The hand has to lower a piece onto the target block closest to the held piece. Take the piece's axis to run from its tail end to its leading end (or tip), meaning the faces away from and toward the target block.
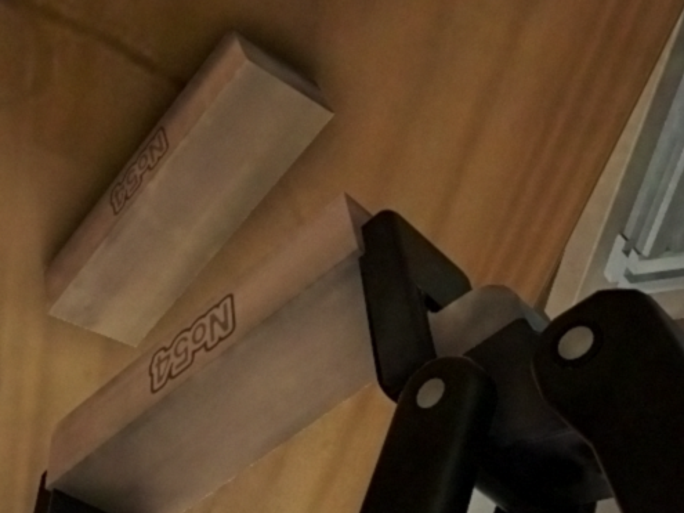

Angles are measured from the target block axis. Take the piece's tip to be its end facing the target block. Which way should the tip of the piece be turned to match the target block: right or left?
Left

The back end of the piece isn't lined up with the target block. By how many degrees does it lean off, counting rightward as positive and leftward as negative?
-9°

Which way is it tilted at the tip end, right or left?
right

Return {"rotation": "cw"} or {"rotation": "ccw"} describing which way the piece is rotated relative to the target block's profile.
{"rotation": "cw"}

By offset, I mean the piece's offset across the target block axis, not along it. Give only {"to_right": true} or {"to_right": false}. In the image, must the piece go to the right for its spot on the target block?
{"to_right": false}

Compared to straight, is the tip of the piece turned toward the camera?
No

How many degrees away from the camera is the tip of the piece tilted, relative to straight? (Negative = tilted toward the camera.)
2°

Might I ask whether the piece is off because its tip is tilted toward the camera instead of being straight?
No
